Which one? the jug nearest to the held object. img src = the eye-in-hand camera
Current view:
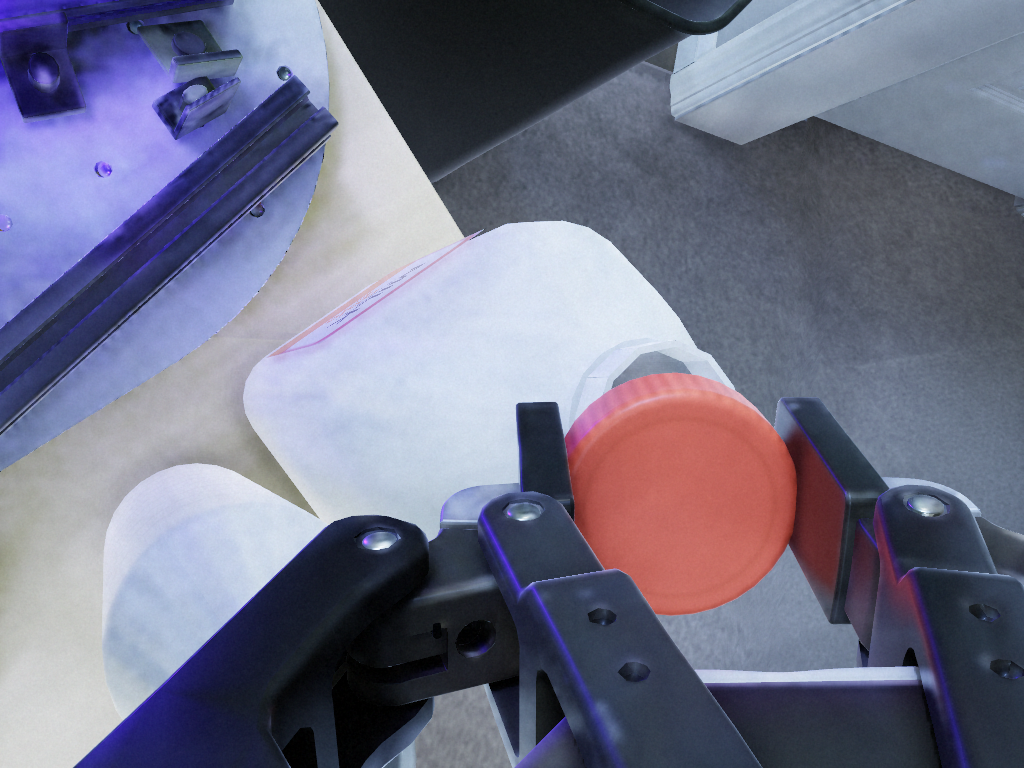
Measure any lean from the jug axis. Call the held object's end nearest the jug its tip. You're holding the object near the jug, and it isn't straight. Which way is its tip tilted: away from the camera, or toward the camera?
away
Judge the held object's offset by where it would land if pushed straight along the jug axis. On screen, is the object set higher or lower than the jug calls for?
lower
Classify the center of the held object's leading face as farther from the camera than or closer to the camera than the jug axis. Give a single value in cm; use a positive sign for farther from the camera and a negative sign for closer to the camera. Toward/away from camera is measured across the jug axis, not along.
-1.37
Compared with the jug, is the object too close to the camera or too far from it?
Too close
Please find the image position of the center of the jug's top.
[670, 424]
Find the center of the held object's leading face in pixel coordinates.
[665, 480]
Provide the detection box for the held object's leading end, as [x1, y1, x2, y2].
[553, 371, 779, 582]
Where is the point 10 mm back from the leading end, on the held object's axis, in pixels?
[675, 502]
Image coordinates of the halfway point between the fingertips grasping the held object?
[663, 447]
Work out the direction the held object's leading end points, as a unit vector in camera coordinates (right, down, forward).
[-0.01, -0.27, 0.96]
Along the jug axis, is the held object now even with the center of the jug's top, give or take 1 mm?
no
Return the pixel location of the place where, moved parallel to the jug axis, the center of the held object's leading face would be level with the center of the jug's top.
[606, 471]
